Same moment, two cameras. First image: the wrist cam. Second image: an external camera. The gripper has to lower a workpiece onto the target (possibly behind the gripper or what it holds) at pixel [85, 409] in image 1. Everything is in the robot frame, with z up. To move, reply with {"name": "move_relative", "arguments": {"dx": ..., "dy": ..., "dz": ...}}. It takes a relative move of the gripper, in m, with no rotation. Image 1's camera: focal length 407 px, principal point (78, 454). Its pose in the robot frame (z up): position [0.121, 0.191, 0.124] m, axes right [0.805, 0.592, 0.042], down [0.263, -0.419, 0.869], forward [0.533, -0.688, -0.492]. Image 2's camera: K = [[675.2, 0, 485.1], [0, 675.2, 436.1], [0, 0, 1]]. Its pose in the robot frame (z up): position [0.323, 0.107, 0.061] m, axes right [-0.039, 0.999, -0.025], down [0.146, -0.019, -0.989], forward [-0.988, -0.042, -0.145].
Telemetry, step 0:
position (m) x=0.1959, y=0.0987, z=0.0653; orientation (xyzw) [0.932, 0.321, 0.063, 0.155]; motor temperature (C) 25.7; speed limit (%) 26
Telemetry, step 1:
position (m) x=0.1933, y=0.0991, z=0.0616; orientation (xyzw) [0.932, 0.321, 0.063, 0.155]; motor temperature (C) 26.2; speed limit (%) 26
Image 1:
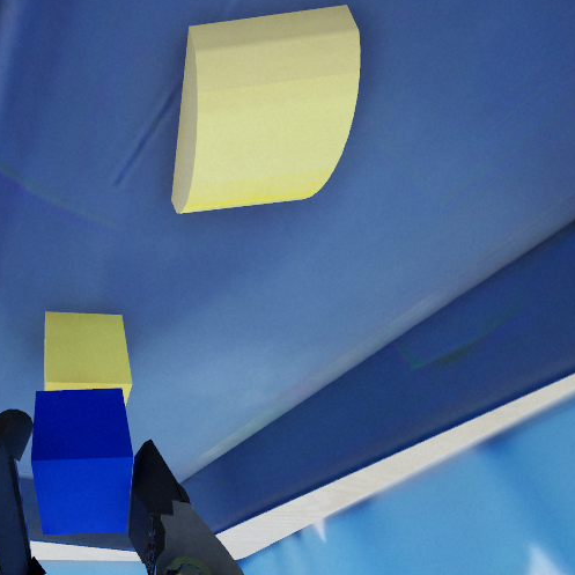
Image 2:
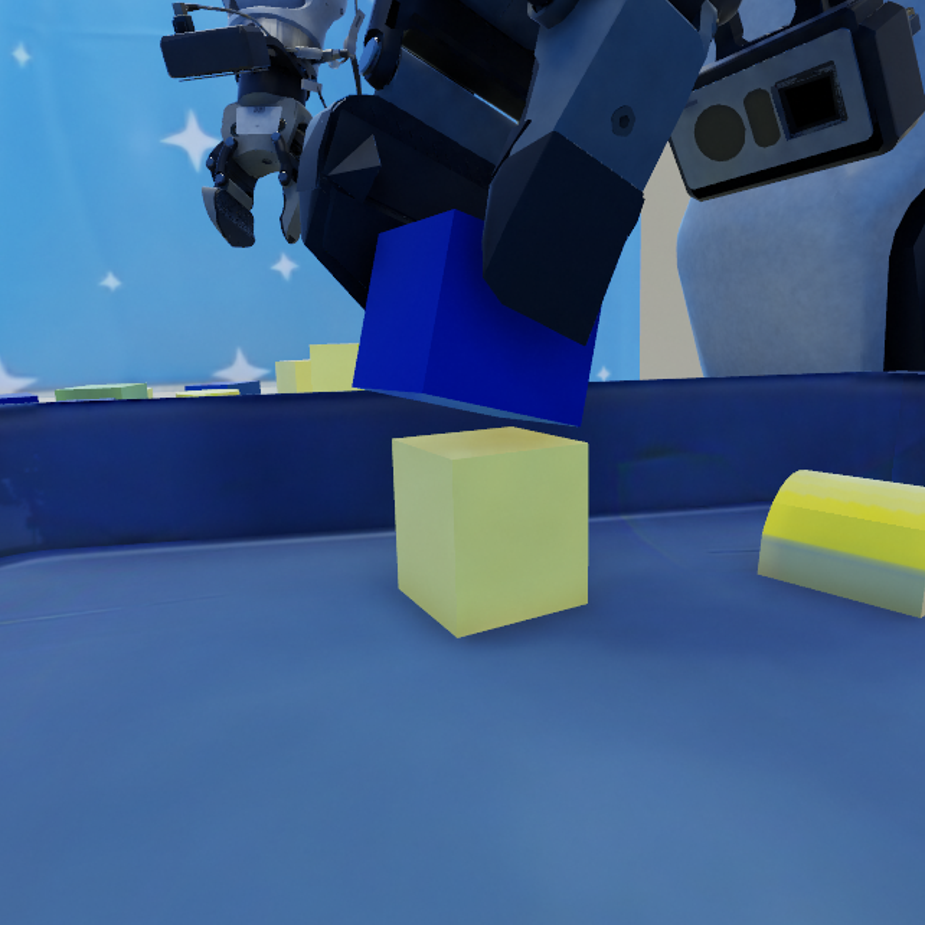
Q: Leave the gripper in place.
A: {"name": "move_relative", "arguments": {"dx": 0.0000, "dy": 0.0000, "dz": 0.0000}}
